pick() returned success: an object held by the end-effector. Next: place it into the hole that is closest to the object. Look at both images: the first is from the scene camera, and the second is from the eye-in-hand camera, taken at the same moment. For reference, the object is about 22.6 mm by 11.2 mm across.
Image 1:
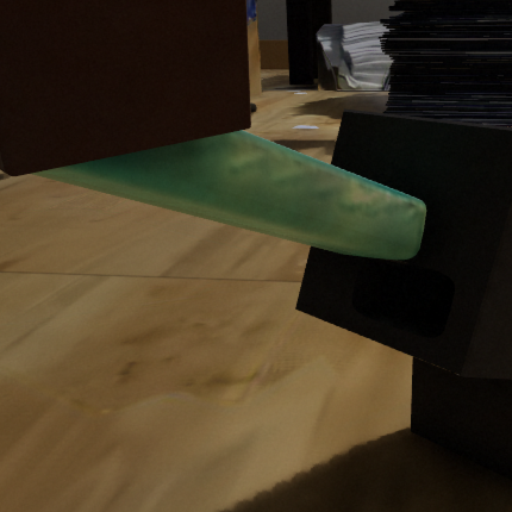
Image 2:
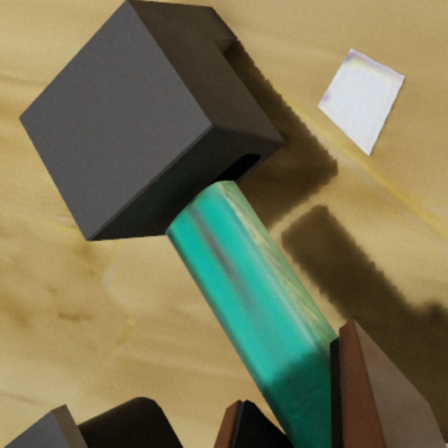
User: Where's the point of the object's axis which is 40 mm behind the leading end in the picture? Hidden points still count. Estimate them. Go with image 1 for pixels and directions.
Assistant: [194, 169]
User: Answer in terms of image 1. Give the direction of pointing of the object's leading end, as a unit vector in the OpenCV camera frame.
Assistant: [0.66, 0.05, 0.75]
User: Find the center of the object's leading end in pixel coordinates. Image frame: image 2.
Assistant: [196, 202]
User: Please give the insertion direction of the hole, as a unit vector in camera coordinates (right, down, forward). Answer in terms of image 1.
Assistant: [0.67, 0.03, 0.74]
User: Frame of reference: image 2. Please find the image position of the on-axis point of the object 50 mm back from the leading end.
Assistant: [303, 372]
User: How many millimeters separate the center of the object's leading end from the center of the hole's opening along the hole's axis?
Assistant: 3 mm
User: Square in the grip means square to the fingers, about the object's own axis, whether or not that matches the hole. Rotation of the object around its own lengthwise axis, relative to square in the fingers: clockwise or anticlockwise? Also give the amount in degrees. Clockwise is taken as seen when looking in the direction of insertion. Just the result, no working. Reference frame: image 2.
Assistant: anticlockwise, 11 deg
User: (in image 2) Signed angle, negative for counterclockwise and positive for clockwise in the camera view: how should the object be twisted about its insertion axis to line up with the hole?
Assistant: 7°
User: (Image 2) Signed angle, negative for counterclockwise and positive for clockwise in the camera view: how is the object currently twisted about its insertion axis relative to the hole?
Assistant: -7°
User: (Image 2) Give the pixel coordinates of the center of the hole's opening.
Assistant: [225, 180]
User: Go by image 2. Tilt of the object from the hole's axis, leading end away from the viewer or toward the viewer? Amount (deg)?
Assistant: away, 1 deg
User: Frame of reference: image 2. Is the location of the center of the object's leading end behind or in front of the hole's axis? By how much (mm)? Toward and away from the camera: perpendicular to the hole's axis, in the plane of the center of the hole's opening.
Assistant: in front, 7 mm
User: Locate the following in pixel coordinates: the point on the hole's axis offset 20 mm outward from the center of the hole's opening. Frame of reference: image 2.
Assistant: [264, 239]
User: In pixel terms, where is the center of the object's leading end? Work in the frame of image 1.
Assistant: [379, 228]
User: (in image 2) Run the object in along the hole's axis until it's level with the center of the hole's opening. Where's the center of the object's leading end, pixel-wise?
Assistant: [190, 192]
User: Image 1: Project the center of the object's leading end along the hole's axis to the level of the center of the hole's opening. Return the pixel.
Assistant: [391, 231]
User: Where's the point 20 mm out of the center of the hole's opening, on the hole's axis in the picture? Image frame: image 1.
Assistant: [321, 280]
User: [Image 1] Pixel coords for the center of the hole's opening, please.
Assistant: [400, 294]
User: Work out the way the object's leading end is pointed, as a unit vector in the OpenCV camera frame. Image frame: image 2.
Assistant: [-0.53, -0.78, 0.34]
